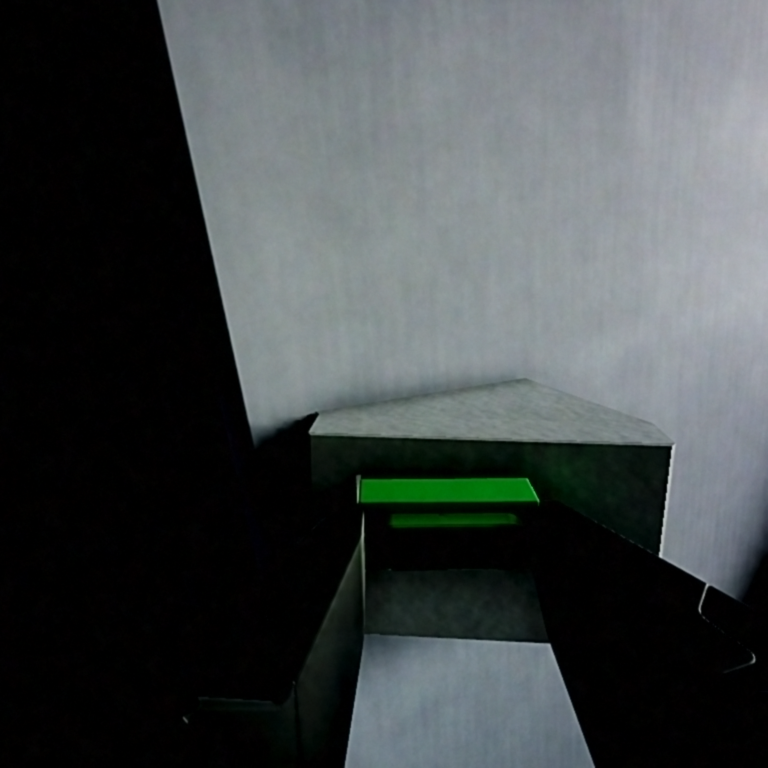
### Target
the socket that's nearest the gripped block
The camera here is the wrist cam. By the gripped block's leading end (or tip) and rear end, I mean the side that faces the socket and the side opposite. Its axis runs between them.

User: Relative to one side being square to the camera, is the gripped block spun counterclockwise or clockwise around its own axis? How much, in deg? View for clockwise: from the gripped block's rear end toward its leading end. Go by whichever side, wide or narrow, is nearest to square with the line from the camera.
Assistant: clockwise, 11°

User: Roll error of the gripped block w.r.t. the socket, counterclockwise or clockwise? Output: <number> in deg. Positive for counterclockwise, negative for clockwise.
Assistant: 1

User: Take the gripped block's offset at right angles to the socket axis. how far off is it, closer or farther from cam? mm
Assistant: closer, 5.4 mm

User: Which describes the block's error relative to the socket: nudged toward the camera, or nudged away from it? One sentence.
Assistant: It's nudged toward the camera.

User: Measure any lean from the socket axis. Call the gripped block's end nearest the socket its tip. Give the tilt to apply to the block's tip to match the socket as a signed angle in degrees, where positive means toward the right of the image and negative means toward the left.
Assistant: +4°

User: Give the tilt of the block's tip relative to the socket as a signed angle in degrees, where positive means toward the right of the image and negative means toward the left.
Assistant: -4°

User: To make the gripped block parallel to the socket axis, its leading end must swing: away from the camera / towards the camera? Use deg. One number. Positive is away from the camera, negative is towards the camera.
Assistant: 6

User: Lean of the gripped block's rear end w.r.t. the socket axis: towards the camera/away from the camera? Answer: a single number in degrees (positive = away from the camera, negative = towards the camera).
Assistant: 6

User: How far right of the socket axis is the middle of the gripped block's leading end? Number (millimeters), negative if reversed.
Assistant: -0.2

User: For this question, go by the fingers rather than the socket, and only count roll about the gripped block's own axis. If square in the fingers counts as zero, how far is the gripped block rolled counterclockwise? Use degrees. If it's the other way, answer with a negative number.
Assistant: -1

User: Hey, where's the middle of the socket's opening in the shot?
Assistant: (445, 521)

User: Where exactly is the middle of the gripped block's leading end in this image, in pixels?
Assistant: (444, 510)

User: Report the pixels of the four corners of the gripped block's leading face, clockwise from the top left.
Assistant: (359, 478), (530, 476), (525, 540), (361, 542)

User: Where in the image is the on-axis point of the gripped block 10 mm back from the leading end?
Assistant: (450, 542)

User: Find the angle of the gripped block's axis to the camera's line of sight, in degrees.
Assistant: 31°

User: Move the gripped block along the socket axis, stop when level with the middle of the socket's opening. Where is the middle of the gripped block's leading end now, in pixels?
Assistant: (443, 494)

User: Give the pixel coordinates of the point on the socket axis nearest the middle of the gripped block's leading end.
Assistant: (446, 538)
